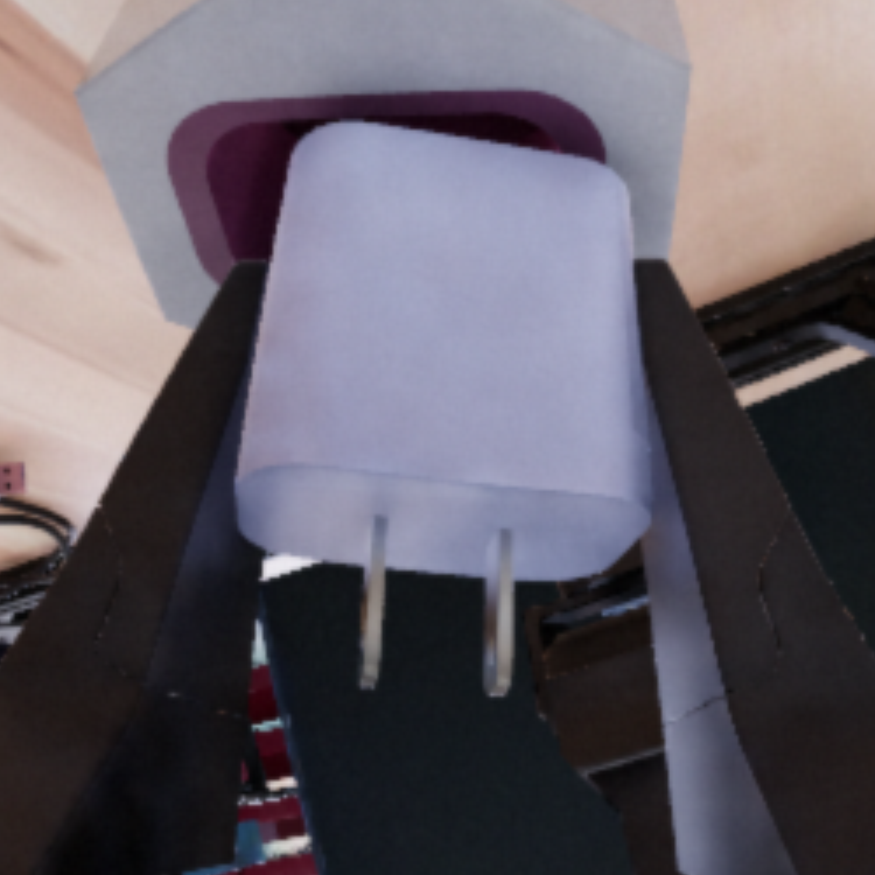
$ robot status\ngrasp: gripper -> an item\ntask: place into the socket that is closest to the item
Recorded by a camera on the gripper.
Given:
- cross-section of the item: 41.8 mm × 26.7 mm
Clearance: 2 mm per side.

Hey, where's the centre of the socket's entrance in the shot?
(387,210)

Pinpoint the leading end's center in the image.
(453,209)

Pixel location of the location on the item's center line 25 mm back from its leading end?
(445,382)

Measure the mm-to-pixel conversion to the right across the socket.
7.7

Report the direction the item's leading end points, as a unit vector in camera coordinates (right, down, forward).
[0.01, -0.83, 0.56]

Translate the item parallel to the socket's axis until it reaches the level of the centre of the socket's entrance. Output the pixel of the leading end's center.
(454,198)

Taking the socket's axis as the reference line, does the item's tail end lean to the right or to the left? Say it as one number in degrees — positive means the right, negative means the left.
0.9

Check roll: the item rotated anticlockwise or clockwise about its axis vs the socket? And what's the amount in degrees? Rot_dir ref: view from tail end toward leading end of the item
14.9 degrees clockwise

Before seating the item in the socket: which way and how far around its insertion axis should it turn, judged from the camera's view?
counterclockwise 14.9°

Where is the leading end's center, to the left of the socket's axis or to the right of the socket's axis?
Right

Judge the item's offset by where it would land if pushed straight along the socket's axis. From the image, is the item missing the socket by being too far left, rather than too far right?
No

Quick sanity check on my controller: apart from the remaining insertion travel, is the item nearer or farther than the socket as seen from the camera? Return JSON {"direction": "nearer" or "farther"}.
{"direction": "nearer"}

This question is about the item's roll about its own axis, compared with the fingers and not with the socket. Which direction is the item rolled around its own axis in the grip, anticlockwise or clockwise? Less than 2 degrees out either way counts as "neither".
Clockwise

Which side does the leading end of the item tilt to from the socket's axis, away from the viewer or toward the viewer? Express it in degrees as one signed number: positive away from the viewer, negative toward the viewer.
-7.0

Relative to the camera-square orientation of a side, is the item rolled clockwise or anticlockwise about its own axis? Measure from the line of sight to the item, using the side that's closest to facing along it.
Clockwise
